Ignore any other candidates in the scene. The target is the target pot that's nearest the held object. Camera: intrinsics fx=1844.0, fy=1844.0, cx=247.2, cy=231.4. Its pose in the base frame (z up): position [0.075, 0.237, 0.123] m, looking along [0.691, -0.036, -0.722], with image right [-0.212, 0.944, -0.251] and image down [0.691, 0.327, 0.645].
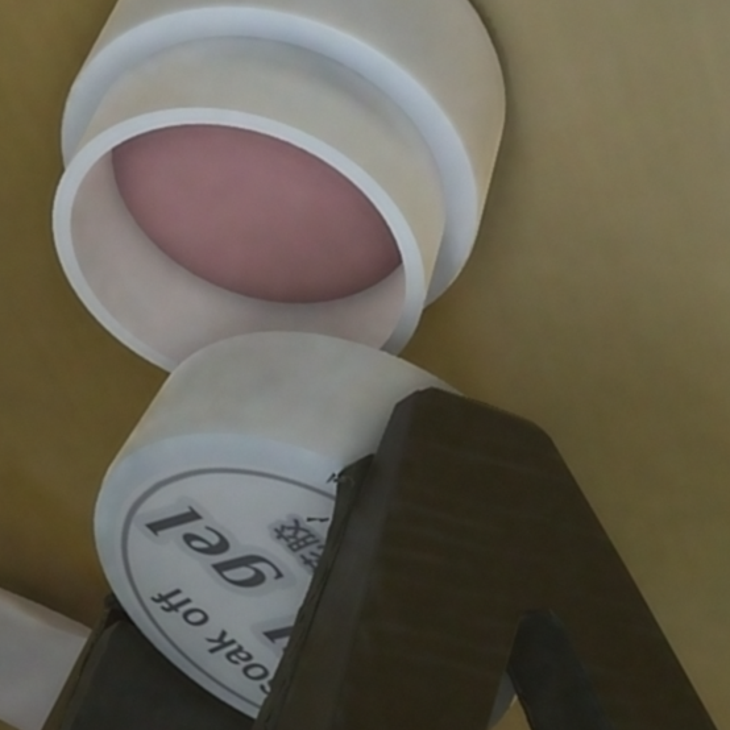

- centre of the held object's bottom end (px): (352,499)
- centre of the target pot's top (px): (235,262)
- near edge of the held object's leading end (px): (407,358)
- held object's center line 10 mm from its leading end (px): (302,596)
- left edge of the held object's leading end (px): (156,404)
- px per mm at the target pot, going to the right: 13.3
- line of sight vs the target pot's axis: 45°
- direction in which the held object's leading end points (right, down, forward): [0.40, -0.60, 0.69]
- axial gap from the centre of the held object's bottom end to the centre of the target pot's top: 0.8 cm
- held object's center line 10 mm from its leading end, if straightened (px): (323,603)
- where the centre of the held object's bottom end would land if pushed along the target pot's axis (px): (374,420)
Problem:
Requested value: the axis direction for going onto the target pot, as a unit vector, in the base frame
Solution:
[0.00, 0.00, -1.00]
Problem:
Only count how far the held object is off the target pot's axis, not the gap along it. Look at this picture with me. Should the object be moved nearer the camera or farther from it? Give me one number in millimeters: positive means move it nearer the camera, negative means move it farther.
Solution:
+12 mm
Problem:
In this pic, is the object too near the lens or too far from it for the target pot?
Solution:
Too far
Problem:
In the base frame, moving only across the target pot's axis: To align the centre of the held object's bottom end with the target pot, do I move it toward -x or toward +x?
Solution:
-x
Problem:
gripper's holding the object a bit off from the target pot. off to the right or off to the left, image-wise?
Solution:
to the right
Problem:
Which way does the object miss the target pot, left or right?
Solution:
right
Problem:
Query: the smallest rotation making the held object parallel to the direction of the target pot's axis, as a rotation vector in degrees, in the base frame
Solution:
[-9, -1, 0]
